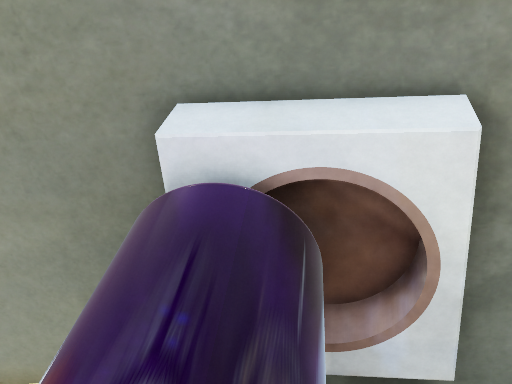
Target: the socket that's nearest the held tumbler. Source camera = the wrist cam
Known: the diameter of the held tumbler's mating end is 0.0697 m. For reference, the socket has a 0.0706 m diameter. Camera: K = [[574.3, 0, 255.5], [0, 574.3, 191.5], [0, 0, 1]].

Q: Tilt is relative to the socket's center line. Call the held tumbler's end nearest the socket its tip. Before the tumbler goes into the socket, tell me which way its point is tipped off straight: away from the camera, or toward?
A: Toward

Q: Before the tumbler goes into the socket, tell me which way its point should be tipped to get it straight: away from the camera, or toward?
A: Away

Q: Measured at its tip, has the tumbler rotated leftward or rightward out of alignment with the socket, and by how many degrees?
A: Leftward, 2°
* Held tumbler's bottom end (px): x=225, y=259
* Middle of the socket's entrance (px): x=322, y=268
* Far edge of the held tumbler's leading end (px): x=216, y=323
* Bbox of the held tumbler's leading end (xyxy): [134, 180, 320, 325]
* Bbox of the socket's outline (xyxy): [224, 179, 427, 343]
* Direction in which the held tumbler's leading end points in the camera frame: [0.12, -0.56, 0.82]
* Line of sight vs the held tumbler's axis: 42°
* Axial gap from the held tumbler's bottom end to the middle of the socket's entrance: 3.4 mm
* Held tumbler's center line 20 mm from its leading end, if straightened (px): x=213, y=296
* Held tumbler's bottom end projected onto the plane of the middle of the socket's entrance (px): x=227, y=253
